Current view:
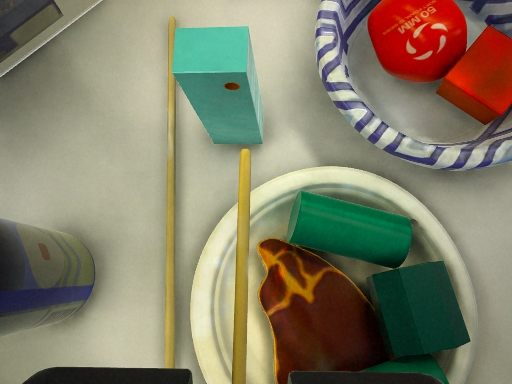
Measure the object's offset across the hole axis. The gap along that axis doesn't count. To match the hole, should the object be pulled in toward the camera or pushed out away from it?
Pushed out
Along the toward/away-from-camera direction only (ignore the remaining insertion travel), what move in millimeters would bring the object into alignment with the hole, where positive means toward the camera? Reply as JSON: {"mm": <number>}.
{"mm": -2}
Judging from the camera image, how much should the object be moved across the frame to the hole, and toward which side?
7 mm toward the left
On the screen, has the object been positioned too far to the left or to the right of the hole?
It has been positioned too far to the right.
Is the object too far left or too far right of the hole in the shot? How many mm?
Right, 7 mm
